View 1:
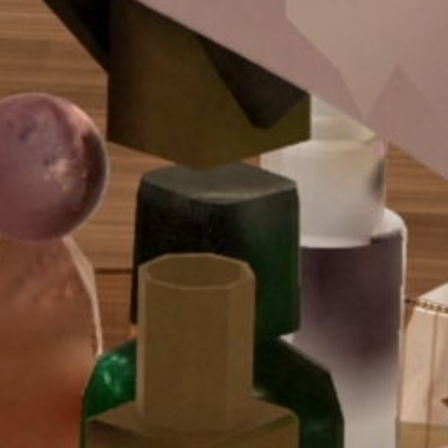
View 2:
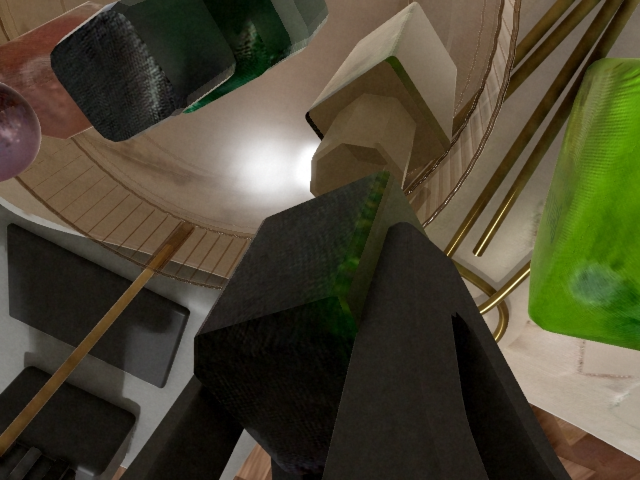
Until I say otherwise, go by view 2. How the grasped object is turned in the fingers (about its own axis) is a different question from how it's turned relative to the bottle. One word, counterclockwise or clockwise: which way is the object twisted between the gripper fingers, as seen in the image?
clockwise
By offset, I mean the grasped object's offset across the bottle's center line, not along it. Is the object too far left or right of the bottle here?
right
